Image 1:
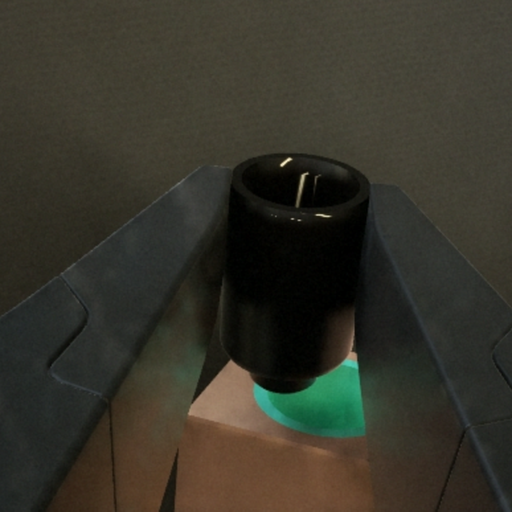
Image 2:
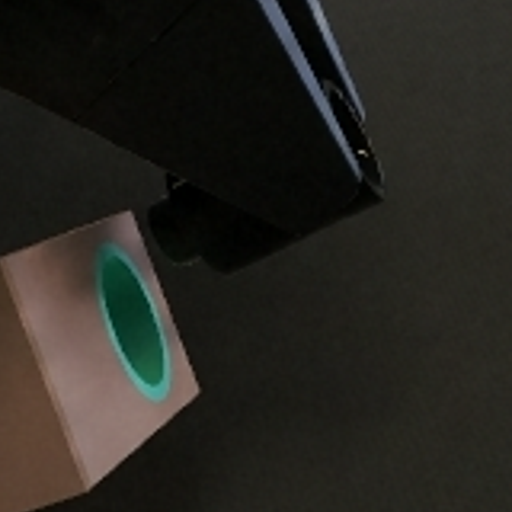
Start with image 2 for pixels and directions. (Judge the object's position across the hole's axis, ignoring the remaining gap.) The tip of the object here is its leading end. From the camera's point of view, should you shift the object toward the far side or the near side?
The near side
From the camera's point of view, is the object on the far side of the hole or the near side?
The far side
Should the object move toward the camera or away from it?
toward
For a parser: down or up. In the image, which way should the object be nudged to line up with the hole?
down
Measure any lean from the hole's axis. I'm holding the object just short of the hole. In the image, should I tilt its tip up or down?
Up
